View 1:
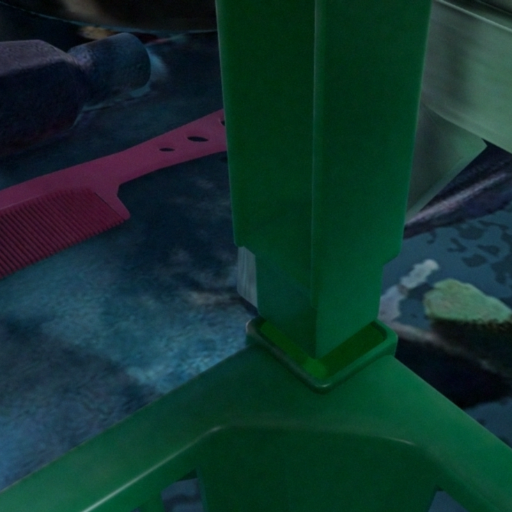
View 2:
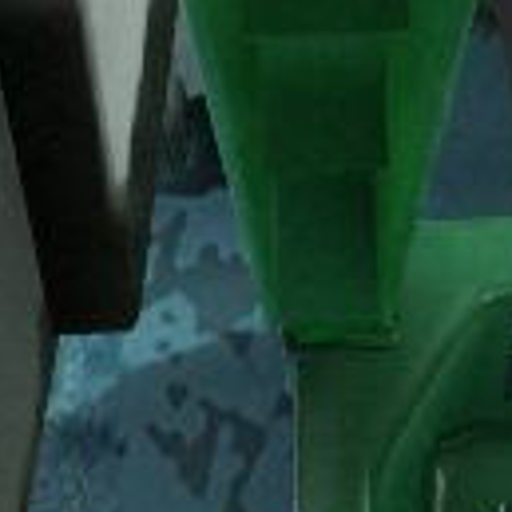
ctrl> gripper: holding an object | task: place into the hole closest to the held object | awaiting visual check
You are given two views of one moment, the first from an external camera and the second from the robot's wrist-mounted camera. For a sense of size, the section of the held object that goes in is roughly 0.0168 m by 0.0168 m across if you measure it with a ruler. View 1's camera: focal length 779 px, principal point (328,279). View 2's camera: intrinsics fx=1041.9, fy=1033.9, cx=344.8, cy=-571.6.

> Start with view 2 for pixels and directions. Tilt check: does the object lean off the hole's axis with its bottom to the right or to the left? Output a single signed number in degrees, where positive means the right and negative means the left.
0

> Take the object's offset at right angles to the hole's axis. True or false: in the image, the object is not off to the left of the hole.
False

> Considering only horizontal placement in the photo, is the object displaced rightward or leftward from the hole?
It's displaced leftward.

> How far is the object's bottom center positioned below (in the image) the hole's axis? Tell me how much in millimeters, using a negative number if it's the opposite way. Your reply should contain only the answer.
-0.5

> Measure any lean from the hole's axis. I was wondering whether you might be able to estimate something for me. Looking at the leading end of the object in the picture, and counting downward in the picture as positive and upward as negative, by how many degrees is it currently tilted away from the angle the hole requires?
-6°

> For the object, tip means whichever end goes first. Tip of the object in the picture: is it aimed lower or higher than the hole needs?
higher

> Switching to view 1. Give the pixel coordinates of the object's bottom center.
(317,316)

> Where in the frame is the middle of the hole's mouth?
(322,329)

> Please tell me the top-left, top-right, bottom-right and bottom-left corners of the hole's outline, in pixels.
(253,324), (324,284), (391,334), (321,381)

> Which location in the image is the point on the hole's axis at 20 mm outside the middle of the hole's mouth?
(334,245)

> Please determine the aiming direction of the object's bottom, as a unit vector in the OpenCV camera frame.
[-0.03, 0.71, 0.70]

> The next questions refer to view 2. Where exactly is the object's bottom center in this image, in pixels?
(327,269)

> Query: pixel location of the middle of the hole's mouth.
(339,275)

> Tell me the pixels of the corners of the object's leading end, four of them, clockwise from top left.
(282,216), (369,212), (375,326), (282,331)

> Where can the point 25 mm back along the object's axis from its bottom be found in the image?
(327,241)

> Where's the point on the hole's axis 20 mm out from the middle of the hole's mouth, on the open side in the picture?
(339,239)

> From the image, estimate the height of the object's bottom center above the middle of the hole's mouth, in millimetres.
1.5

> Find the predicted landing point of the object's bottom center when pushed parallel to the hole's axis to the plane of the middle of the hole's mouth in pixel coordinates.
(327,272)

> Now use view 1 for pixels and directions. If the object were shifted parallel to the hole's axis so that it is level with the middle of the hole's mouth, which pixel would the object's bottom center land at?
(317,321)
